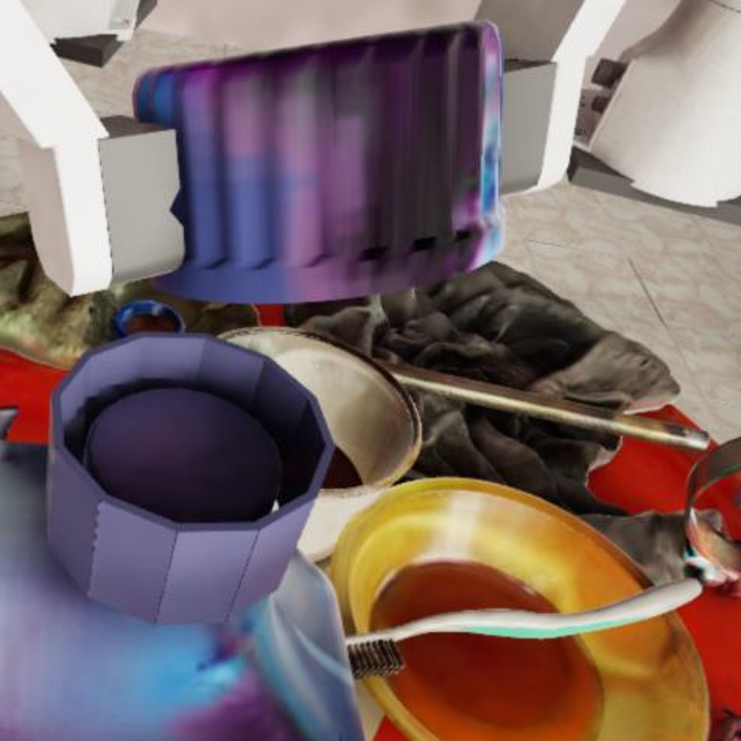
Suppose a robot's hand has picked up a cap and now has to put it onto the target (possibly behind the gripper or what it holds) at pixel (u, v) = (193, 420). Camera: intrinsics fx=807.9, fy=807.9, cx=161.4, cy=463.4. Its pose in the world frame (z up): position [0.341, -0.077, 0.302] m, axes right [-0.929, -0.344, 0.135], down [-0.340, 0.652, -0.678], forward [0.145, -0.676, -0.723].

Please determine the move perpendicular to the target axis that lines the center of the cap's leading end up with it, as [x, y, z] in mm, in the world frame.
[9.0, 17.7, 0.0]
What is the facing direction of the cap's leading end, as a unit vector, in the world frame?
[-0.36, 0.24, -0.90]
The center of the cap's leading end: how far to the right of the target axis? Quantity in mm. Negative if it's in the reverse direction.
10.9
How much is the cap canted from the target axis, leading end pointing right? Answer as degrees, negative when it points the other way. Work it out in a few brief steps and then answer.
Leading end at [317, 253]
20 mm back along its center line: [310, 100]
If it were straight, that would be at [362, 113]
The difference has a component of 52.4 px left
At about 7.9 px/mm, that's 52.4 / 7.9 = 6.6 mm
Its tail end leans asin(6.6 / 20) = 19° that way, so its leading end points right
Answer: 19
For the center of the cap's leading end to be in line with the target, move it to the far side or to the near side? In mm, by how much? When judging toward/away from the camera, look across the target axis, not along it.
16.6 mm to the near side
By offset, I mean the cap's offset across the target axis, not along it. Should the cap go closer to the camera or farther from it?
Closer
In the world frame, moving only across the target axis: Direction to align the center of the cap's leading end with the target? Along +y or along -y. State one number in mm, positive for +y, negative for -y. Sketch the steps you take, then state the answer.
Move right ≈ -10.9 mm, along [-0.99, -0.11, 0.00]
Move to the far side ≈ -16.6 mm, along [0.11, -0.99, 0.00]
y: -10.9 × -0.11 + -16.6 × -0.99 = 17.6 mm
Answer: 17.6
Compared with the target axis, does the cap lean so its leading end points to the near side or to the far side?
Near side
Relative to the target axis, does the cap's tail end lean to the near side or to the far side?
Far side
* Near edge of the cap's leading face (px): [291, 303]
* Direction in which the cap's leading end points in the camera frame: [0.13, 0.89, 0.44]
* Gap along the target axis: 21.8 mm
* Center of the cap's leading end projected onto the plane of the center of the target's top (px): [280, 371]
